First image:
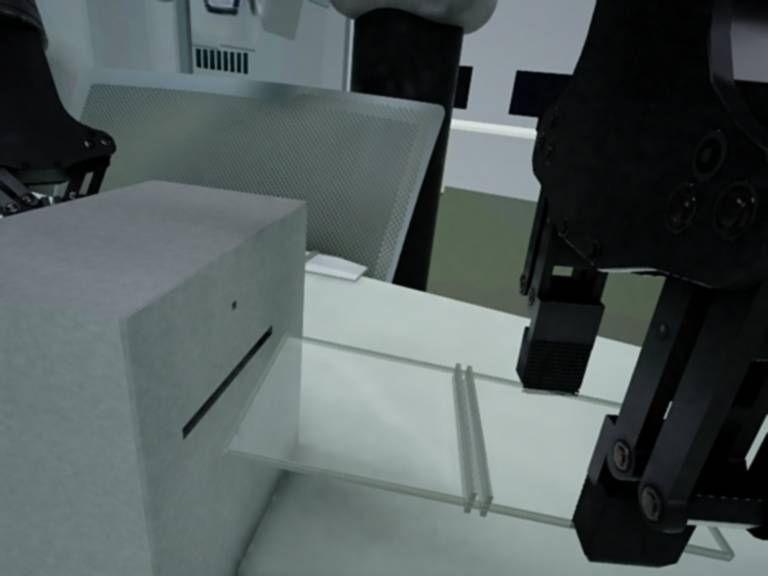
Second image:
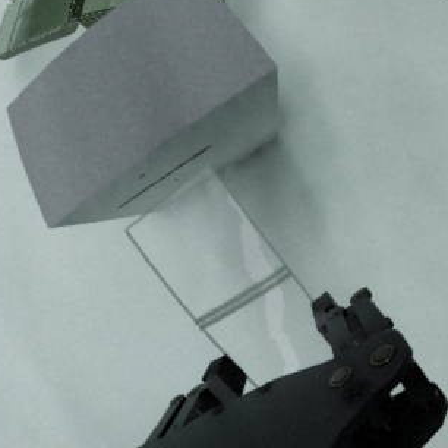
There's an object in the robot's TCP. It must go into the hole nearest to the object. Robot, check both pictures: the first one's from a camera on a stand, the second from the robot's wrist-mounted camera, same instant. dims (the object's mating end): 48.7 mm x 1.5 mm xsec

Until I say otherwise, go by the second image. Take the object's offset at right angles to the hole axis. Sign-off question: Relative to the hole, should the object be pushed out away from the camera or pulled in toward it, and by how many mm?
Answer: In toward the camera, 0.6 mm
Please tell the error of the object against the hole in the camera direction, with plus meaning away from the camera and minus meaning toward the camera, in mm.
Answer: +0.6 mm
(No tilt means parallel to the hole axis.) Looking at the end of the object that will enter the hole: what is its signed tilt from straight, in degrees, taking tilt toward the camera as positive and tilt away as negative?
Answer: 4°
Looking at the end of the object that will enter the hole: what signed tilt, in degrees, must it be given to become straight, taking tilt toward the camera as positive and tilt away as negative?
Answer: -4°
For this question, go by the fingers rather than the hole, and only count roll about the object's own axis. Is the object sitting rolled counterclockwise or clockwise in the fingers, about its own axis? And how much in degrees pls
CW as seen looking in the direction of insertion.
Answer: Counterclockwise, 1 degree
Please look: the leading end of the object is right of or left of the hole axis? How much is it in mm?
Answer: Left, 3.6 mm
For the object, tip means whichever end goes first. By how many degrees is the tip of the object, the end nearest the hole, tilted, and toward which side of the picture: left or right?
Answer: 6° to the left
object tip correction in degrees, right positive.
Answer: 6
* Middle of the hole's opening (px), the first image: (236, 371)
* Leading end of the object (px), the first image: (258, 382)
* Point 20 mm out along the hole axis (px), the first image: (309, 385)
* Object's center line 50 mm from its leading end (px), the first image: (451, 423)
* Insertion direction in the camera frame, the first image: [-0.98, -0.15, 0.11]
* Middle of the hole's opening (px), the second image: (162, 178)
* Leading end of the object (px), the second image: (163, 198)
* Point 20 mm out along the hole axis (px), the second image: (185, 219)
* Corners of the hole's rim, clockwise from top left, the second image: (116, 208), (210, 144), (212, 145), (120, 208)
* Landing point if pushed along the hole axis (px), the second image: (154, 182)
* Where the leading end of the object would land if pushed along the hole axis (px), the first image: (229, 377)
